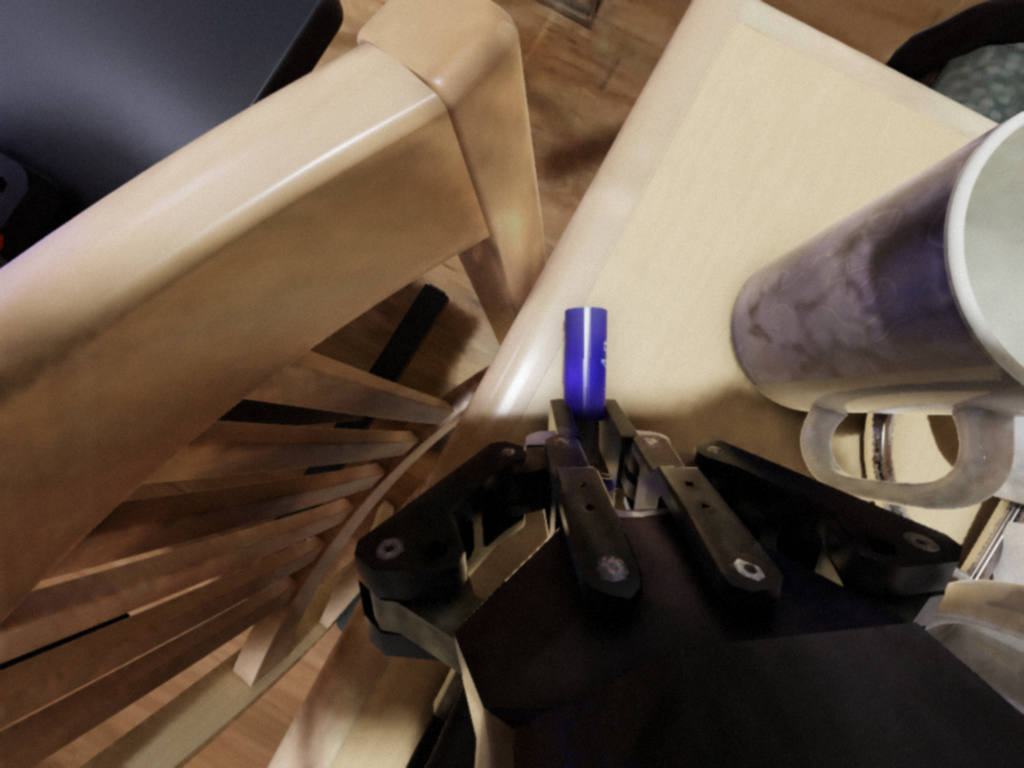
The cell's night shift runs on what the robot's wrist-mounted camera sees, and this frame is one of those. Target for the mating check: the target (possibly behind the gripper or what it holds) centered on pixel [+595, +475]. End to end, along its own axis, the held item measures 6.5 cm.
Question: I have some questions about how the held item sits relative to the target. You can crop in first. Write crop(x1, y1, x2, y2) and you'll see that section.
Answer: crop(510, 350, 660, 500)
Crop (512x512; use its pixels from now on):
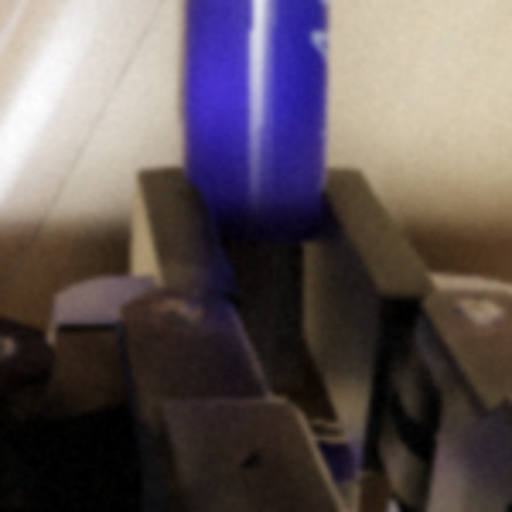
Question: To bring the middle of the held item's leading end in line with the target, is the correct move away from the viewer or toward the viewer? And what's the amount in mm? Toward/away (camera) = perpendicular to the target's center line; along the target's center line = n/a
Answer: Unclear from this view: somewhere between 3 mm toward and 10 mm away. I'd look again from closer, or from another side.
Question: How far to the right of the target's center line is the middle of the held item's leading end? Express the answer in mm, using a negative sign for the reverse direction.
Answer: -6
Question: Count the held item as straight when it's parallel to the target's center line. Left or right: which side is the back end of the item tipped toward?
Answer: Left
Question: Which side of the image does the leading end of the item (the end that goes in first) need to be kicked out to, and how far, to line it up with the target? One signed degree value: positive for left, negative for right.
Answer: 3°
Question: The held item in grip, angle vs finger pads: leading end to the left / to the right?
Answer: left
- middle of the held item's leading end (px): (249, 379)
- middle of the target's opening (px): (290, 426)
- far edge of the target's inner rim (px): (290, 418)
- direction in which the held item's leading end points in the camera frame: [-0.02, 1.00, 0.00]
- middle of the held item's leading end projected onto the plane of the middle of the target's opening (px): (246, 423)
